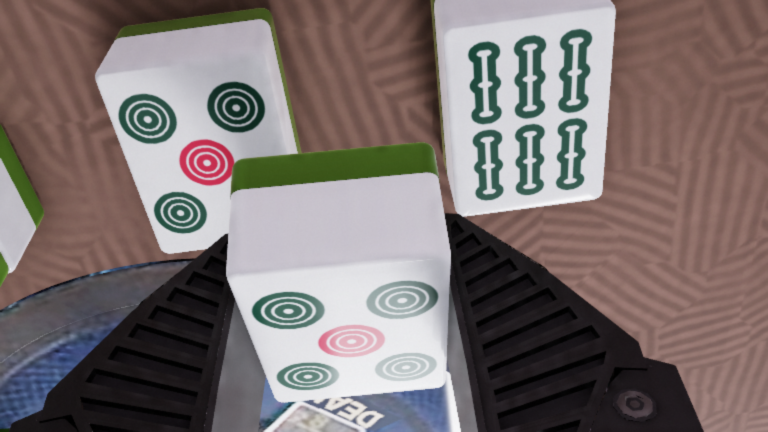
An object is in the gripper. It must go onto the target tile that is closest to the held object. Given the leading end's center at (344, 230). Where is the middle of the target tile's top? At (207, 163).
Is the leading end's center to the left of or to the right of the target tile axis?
right
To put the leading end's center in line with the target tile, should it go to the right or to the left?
left
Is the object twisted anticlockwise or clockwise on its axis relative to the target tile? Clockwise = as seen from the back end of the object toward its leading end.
clockwise
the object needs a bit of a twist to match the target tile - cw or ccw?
ccw
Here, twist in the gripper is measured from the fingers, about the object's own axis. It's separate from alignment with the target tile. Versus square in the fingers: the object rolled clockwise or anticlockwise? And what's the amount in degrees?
1° clockwise
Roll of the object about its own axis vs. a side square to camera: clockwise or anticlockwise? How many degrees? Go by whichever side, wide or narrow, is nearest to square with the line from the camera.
3° anticlockwise
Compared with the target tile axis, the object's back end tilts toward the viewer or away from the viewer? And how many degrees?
15° away
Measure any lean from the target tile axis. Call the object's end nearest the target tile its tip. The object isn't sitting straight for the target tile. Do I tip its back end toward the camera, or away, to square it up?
Toward
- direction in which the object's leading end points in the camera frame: [-0.08, -0.79, 0.61]
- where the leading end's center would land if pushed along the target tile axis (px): (343, 167)
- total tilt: 16°
